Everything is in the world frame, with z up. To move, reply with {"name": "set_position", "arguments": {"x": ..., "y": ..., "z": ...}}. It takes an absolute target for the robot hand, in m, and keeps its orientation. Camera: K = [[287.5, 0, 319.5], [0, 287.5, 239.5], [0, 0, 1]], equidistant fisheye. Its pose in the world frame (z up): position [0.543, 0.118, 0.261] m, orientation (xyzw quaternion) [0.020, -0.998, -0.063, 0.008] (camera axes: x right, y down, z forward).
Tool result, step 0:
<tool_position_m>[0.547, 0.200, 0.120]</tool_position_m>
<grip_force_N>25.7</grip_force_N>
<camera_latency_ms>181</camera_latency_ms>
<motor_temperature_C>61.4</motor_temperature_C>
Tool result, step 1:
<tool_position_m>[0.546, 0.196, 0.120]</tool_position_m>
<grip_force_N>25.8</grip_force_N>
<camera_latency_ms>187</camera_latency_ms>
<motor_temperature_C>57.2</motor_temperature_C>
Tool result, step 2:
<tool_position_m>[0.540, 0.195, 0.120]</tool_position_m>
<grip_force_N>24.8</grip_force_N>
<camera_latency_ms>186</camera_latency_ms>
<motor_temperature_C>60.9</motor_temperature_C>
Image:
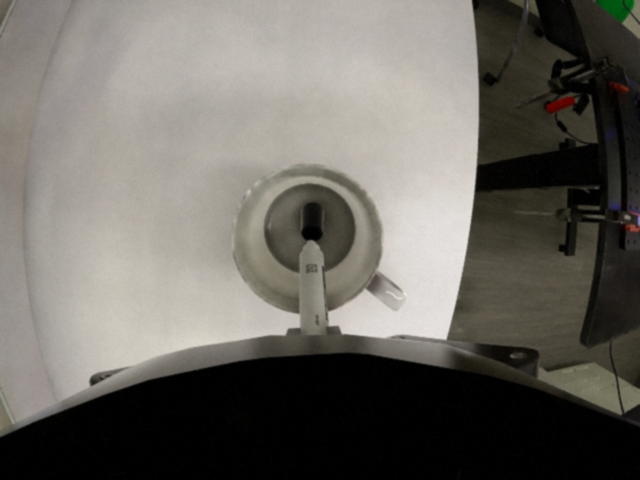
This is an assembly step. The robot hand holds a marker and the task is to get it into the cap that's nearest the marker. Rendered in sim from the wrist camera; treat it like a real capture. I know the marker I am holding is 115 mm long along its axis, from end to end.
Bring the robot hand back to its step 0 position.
{"name": "set_position", "arguments": {"x": 0.547, "y": 0.200, "z": 0.120}}
